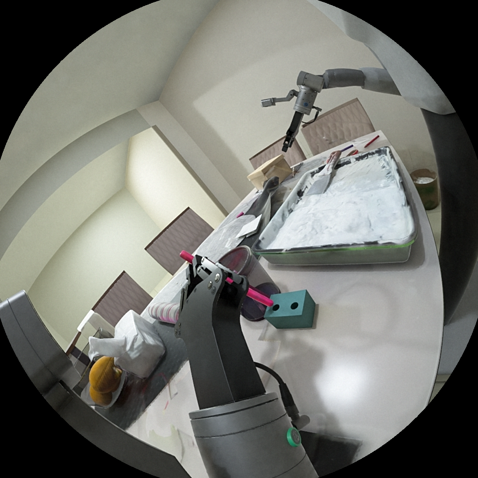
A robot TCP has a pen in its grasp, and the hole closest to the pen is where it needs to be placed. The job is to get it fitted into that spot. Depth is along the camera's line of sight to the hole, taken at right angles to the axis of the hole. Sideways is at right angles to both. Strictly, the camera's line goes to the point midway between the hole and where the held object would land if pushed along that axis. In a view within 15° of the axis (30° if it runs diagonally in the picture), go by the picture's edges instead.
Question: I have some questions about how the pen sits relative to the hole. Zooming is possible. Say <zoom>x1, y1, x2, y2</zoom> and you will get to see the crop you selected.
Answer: <zoom>220, 250, 320, 350</zoom>
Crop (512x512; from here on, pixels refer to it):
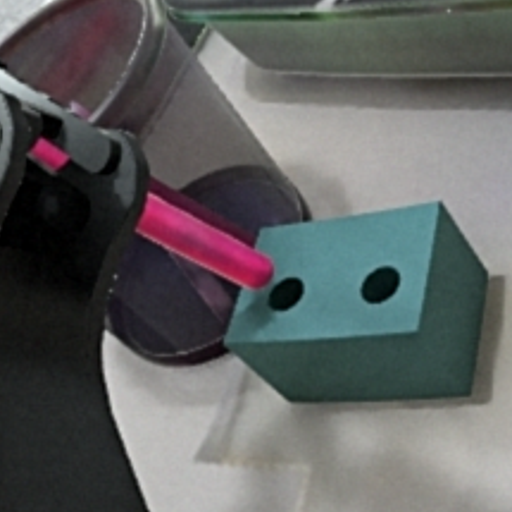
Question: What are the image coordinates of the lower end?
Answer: (265, 275)
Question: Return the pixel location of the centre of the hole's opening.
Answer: (285, 294)
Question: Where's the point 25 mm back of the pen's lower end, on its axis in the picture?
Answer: (190, 237)
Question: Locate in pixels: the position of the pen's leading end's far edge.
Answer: (258, 268)
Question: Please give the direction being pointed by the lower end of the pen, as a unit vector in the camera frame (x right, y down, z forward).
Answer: [0.82, 0.53, 0.23]
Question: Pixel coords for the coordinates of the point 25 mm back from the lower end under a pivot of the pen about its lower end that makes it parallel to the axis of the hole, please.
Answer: (214, 221)
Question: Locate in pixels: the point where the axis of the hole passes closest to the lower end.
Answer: (272, 279)
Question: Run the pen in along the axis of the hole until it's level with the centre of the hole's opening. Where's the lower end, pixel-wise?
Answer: (278, 290)
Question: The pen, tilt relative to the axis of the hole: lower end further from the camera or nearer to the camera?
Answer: nearer
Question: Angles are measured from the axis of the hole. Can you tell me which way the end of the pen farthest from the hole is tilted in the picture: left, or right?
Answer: Left
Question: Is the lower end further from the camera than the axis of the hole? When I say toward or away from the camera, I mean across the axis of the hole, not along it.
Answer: yes
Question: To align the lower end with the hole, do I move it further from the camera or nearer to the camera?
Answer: nearer
